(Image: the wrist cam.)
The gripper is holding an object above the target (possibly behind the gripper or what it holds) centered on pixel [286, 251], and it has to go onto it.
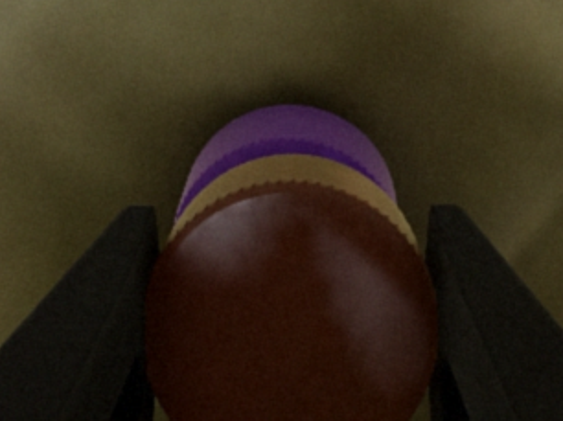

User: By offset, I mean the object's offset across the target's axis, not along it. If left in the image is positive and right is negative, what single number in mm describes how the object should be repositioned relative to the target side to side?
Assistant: +1 mm

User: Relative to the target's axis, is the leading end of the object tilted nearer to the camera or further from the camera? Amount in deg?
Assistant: 10 degrees further

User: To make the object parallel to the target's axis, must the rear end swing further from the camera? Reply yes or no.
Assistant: yes

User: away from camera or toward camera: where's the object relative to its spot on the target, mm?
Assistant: toward camera, 6 mm

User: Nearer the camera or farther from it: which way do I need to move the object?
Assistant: Farther from it.

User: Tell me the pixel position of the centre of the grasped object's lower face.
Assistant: (292, 284)

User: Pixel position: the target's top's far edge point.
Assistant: (279, 358)

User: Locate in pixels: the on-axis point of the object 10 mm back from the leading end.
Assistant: (290, 311)

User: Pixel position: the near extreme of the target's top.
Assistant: (294, 140)

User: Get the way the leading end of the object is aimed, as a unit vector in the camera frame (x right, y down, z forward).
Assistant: [-0.01, 0.01, 1.00]

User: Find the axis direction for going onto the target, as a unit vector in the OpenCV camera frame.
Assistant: [0.00, -0.16, 0.99]

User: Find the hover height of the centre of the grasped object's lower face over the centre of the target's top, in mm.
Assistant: 23

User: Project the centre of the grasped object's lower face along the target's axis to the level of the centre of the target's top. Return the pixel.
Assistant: (297, 206)
